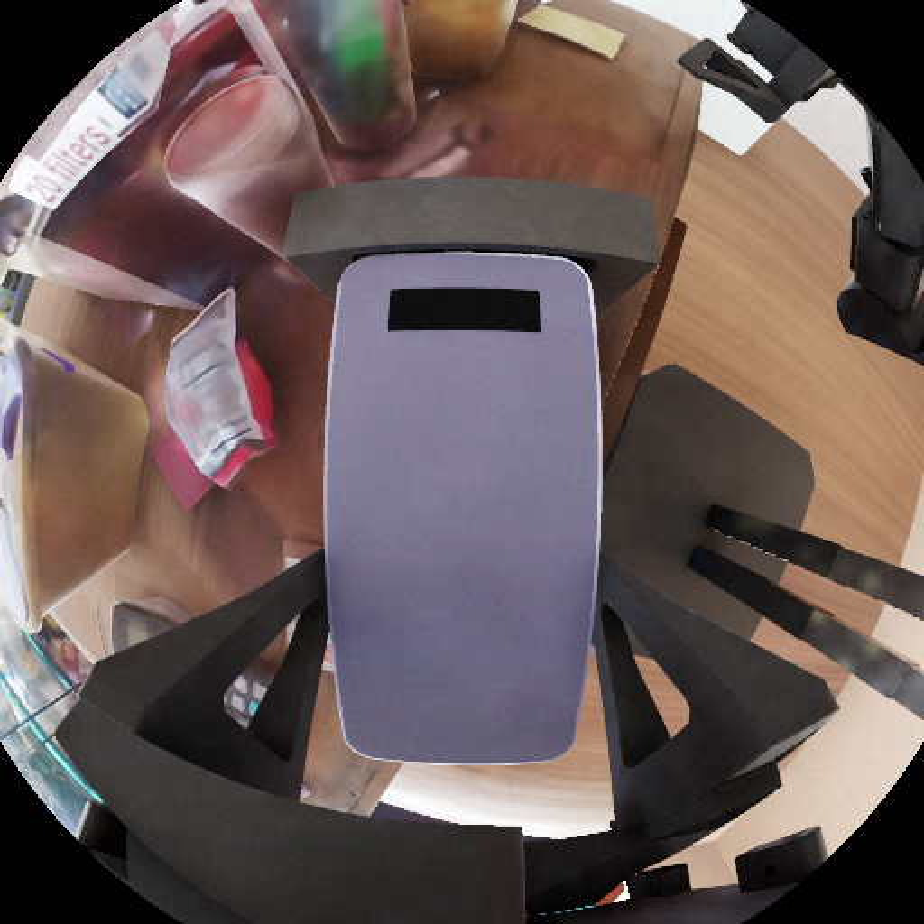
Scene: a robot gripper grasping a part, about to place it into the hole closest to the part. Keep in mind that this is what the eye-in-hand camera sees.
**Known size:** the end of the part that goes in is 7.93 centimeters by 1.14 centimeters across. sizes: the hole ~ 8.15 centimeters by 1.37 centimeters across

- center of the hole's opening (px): (475, 258)
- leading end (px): (465, 258)
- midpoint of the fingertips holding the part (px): (461, 569)
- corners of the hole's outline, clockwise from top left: (349, 254), (601, 259), (589, 275), (360, 271)
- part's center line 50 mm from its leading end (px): (463, 410)
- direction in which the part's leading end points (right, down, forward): [0.01, -1.00, 0.03]
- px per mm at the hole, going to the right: 3.0
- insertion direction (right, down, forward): [0.02, -1.00, -0.07]
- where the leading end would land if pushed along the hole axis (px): (465, 254)

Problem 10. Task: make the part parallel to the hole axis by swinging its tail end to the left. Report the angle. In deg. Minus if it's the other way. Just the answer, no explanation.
0

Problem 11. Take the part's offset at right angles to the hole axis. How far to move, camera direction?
4 mm away from the camera.

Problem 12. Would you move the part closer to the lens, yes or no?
No

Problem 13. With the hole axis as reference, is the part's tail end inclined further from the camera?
no

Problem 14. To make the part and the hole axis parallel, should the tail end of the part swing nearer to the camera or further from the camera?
further
